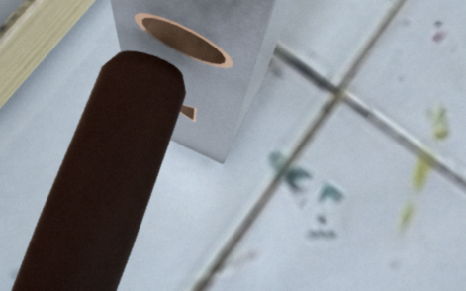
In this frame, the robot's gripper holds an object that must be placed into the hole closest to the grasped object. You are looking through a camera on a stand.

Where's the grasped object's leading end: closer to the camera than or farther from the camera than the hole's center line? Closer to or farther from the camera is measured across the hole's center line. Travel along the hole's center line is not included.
Farther

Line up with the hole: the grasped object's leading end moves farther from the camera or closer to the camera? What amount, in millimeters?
13.2 mm closer

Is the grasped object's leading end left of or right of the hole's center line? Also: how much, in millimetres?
4.9 mm left

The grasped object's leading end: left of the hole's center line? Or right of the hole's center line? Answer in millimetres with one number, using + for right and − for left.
-4.9

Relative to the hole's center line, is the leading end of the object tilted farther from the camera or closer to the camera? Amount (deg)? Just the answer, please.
11° farther

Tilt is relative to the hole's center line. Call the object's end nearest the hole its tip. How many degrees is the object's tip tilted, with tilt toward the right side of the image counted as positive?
-7°
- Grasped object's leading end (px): (149, 67)
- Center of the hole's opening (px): (183, 41)
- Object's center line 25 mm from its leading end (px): (120, 143)
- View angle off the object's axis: 64°
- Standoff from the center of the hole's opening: 7.5 mm
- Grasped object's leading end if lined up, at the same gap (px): (171, 64)
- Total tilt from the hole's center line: 13°
